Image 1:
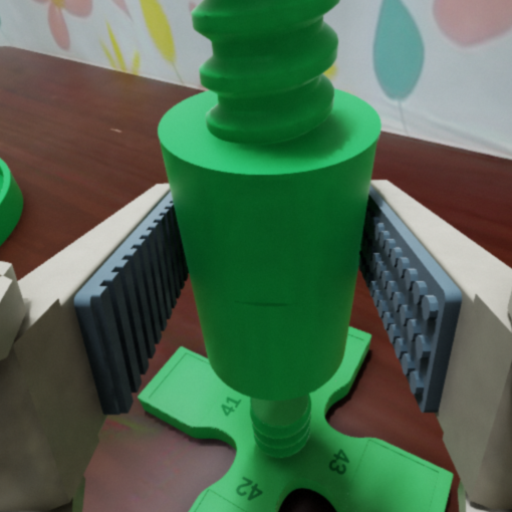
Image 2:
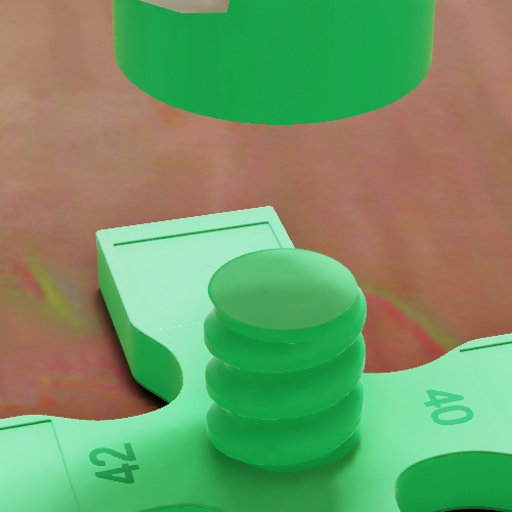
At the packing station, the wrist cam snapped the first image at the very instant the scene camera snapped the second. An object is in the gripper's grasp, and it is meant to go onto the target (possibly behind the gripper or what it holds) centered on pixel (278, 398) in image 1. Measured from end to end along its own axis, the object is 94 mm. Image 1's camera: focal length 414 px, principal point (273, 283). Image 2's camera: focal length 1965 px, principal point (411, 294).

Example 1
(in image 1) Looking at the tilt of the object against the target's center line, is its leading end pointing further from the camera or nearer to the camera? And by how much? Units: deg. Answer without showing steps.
nearer, 1 degree

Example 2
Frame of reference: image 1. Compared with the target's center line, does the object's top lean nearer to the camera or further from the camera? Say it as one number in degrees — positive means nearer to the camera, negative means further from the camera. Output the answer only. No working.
-1

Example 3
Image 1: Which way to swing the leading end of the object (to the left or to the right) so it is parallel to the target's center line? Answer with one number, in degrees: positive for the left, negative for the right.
-1

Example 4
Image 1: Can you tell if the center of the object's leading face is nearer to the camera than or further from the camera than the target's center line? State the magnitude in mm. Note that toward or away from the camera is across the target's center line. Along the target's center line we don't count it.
nearer, 2 mm

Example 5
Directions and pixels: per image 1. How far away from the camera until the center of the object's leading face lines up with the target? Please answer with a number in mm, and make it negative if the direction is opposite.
2
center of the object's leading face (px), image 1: (275, 338)
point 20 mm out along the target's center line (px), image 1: (277, 368)
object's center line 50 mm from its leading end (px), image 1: (271, 196)
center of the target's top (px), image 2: (283, 286)
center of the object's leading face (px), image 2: (273, 47)
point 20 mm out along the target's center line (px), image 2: (283, 166)
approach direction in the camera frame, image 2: [-0.03, 0.83, 0.55]
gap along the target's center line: 39 mm
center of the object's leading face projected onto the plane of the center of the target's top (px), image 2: (275, 292)
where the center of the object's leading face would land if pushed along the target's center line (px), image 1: (279, 403)

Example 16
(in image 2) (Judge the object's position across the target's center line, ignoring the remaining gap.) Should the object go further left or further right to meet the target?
right
